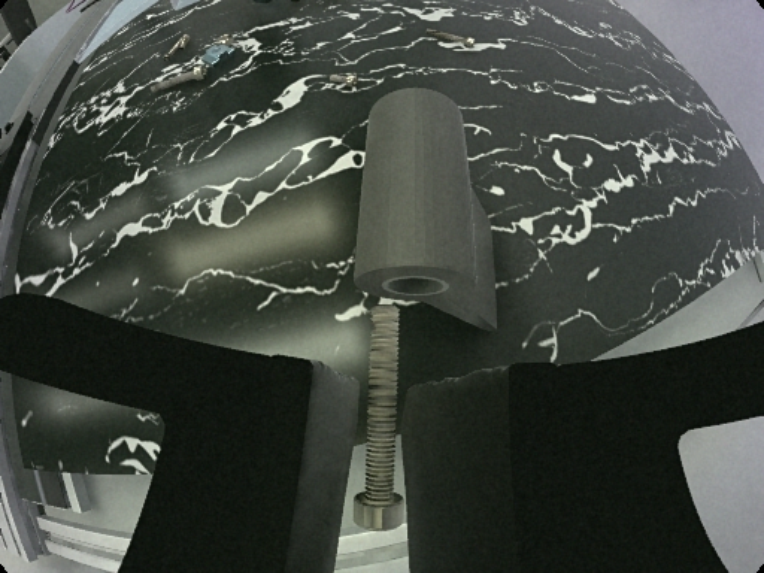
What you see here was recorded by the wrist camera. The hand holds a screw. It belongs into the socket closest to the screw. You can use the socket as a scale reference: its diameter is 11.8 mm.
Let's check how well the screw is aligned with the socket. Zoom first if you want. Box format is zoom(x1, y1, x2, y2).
zoom(260, 210, 520, 470)
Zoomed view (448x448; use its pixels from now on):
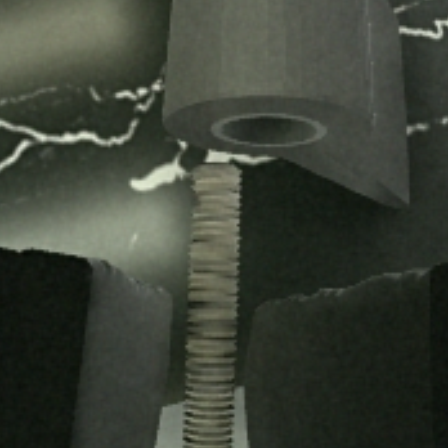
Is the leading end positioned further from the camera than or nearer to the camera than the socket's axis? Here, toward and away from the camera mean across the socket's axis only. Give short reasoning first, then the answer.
Leading end at [216, 166], socket at [268, 131]
Gap along the axis ≈ 4.1 mm
Pushed straight in, it lands at [218, 134]
Its miss has a component of 4.4 px further from the camera
Scale that way ≈ 2.29 px/mm
Offset = 4.4 / 2.29 = 1.9 mm
Answer: further
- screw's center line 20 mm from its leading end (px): [211, 332]
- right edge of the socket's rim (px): [317, 133]
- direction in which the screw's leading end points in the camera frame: [0.03, -0.95, 0.31]
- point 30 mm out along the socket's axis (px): [259, 386]
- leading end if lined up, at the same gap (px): [267, 164]
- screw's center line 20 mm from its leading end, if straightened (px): [208, 332]
